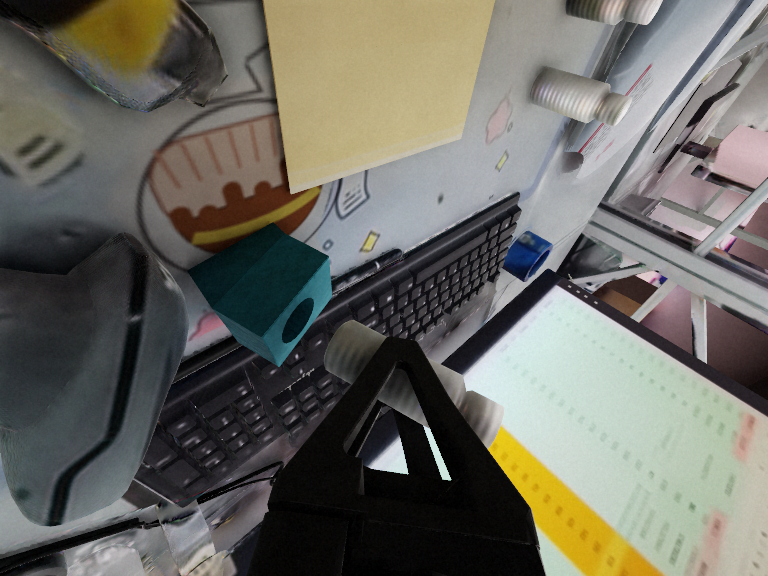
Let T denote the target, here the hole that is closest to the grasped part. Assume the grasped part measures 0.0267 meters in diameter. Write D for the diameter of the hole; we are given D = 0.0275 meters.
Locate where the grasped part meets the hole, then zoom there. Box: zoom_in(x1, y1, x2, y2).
zoom_in(200, 160, 580, 540)
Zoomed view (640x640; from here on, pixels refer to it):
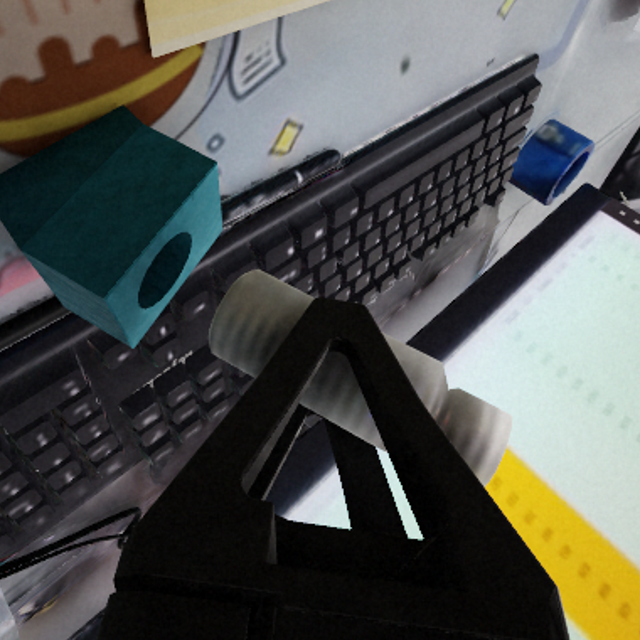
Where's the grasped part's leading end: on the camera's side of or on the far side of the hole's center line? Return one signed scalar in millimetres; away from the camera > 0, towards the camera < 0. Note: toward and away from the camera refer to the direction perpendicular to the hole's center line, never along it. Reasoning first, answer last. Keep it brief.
Leading end at (231, 308), hole at (166, 270)
Gap along the axis ≈ 27.5 mm
Pushed straight in, it lands at (153, 263)
Its miss has a component of 14.5 px towards the camera
Scale that way ≈ 1.19 px/mm
Offset = 14.5 / 1.19 = 12.2 mm
=> -12.2
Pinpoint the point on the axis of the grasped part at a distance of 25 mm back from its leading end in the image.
(307, 349)
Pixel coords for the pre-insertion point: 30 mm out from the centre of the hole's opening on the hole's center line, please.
(246, 315)
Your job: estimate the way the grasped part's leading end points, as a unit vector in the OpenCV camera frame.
[-0.88, -0.41, 0.25]
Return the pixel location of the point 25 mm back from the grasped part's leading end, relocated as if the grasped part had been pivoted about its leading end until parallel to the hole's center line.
(307, 351)
